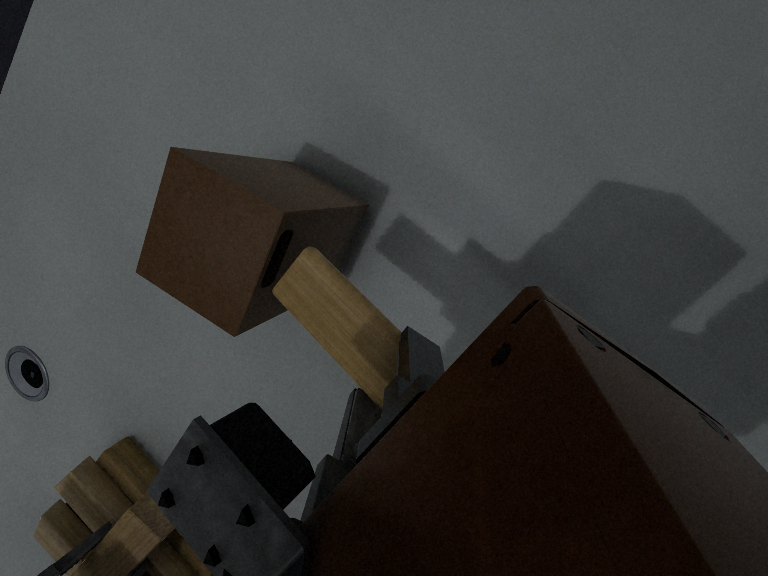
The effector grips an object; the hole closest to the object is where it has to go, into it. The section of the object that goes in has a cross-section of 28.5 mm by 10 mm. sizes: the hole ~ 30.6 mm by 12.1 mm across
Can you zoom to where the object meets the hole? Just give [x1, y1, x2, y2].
[250, 170, 490, 410]
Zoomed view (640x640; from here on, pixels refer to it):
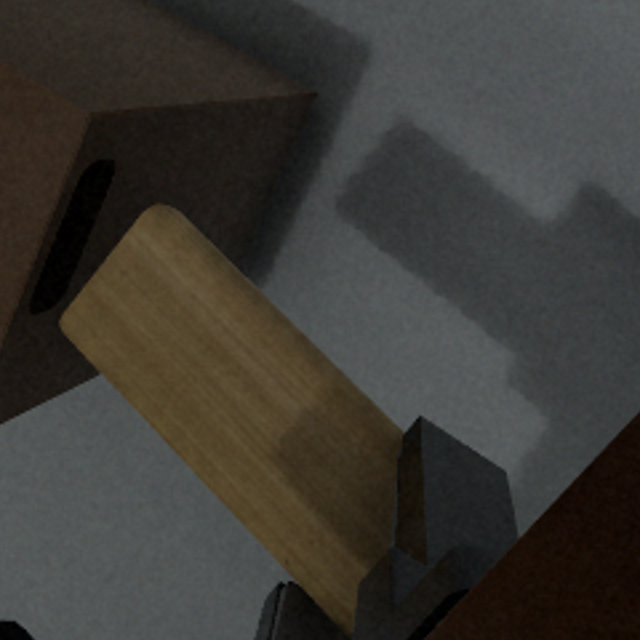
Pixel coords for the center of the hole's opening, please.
[72, 237]
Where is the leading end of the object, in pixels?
[113, 264]
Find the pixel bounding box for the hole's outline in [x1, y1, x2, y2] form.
[29, 158, 115, 313]
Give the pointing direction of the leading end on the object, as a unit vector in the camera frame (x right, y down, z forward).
[-0.70, -0.67, 0.26]
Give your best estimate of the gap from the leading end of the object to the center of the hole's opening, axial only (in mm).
10.1
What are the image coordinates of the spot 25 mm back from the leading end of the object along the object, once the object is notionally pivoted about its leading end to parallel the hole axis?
[236, 339]
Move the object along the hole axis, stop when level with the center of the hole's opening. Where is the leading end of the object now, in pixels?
[65, 235]
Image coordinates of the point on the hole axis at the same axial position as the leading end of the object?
[119, 266]
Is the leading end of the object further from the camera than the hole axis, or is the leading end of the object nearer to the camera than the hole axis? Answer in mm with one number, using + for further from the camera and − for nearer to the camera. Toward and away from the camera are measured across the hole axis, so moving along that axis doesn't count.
-2.8
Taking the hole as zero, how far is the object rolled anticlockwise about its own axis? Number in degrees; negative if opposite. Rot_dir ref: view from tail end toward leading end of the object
-10
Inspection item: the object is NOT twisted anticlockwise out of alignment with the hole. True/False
True
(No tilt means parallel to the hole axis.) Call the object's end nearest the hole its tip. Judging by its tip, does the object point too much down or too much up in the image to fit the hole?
up
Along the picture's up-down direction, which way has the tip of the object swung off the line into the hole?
Upward
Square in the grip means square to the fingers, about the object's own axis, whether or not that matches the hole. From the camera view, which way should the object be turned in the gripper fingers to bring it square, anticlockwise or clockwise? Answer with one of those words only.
anticlockwise
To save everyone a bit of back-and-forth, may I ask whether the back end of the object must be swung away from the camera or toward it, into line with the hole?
Away
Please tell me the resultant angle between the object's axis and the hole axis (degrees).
14
